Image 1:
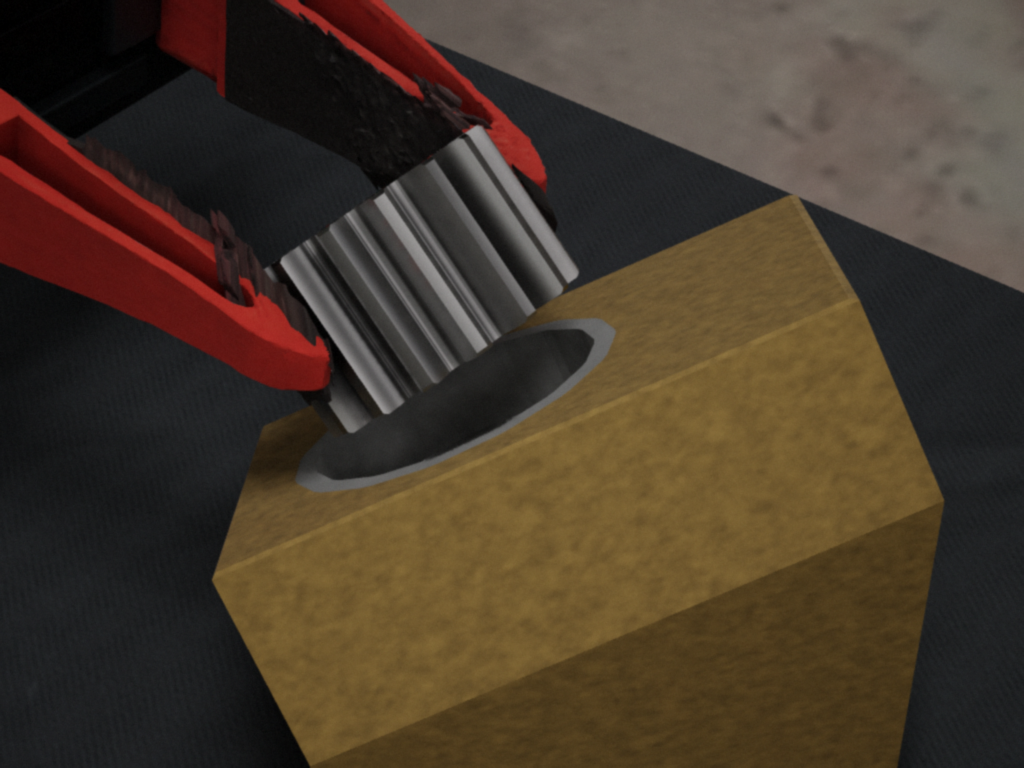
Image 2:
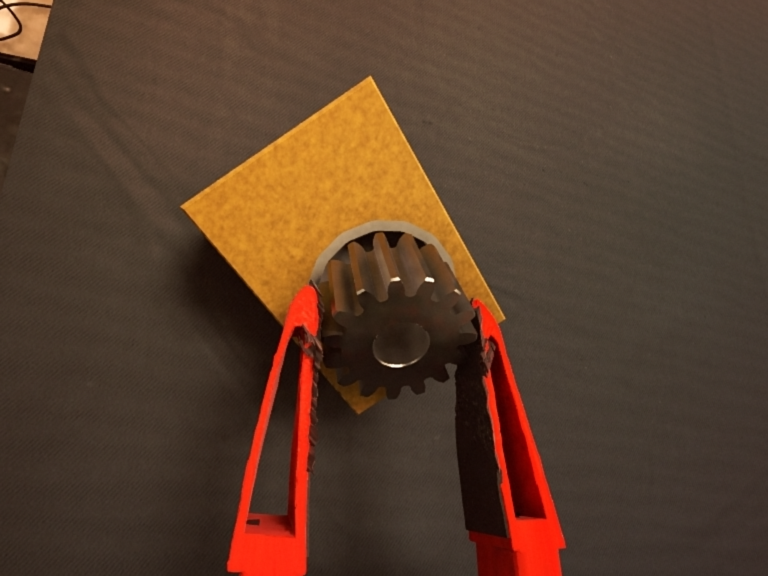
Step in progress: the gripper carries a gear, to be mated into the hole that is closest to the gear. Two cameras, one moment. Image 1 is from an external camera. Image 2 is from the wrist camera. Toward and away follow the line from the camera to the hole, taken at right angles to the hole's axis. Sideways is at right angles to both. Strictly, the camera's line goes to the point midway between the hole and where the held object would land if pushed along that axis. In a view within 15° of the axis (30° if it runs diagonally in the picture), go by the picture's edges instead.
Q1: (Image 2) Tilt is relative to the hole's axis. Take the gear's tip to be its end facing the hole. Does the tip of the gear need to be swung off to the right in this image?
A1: No.
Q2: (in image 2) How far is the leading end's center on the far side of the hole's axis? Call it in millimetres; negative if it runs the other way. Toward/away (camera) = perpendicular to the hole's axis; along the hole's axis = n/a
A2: -3.7
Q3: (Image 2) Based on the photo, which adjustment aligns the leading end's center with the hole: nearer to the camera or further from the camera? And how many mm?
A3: Further, 3.7 mm
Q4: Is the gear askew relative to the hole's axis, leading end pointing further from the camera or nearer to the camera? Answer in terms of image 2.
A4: Nearer
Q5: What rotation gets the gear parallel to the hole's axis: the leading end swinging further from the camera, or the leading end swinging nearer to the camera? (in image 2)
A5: Further
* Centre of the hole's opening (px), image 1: [454, 401]
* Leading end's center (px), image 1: [457, 354]
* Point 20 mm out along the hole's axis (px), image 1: [395, 279]
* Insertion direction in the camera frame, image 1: [0.41, 0.87, 0.26]
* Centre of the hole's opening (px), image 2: [384, 295]
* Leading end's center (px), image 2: [385, 291]
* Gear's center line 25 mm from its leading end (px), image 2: [401, 343]
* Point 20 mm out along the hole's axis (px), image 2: [397, 320]
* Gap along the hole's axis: 6.6 mm
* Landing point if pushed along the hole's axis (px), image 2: [382, 284]
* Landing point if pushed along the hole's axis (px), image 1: [476, 394]
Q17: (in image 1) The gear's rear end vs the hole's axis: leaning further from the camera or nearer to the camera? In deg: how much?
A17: Further, 9 degrees
